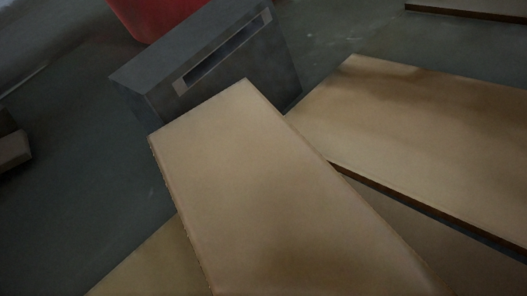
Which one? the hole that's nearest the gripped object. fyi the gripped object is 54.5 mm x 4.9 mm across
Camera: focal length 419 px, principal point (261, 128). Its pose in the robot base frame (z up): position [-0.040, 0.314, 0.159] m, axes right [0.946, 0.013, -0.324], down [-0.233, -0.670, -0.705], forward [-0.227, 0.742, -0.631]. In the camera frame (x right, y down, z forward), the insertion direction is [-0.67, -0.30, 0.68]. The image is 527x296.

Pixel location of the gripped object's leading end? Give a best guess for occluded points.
(198, 109)

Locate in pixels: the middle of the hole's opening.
(225, 49)

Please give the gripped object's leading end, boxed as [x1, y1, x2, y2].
[145, 76, 249, 143]

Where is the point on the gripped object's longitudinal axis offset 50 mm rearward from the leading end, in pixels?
(238, 169)

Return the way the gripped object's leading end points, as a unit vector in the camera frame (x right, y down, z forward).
[-0.42, -0.50, 0.76]

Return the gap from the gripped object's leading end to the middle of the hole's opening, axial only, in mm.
11.3 mm

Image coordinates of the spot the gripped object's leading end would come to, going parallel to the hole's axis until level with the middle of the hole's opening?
(185, 103)

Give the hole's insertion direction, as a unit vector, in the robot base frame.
[-0.72, 0.69, 0.00]

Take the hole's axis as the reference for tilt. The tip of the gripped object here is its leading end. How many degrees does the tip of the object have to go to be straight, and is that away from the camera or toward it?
11.0°, toward the camera

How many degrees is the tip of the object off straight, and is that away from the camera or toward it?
11.0°, away from the camera

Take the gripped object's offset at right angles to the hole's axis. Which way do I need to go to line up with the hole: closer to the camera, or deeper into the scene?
Deeper into the scene.

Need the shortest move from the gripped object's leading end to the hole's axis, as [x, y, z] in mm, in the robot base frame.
[23.2, 24.0, 9.1]

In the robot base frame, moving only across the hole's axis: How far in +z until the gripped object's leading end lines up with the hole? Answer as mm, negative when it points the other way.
9.1

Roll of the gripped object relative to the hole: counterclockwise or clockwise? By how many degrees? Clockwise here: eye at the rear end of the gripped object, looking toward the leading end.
counterclockwise, 0.6°
